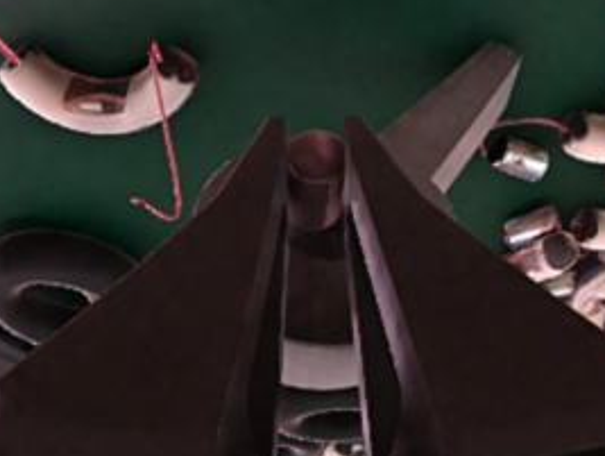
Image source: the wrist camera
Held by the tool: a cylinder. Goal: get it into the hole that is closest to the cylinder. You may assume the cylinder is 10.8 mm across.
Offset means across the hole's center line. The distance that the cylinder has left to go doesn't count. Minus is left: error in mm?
-3.5 mm
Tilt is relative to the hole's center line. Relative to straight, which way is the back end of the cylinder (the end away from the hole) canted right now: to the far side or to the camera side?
Camera side
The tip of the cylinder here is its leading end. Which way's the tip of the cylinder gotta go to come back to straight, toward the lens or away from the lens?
Toward
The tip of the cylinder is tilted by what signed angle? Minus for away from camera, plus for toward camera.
-8°
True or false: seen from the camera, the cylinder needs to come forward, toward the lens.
True
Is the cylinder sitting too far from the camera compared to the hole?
Yes
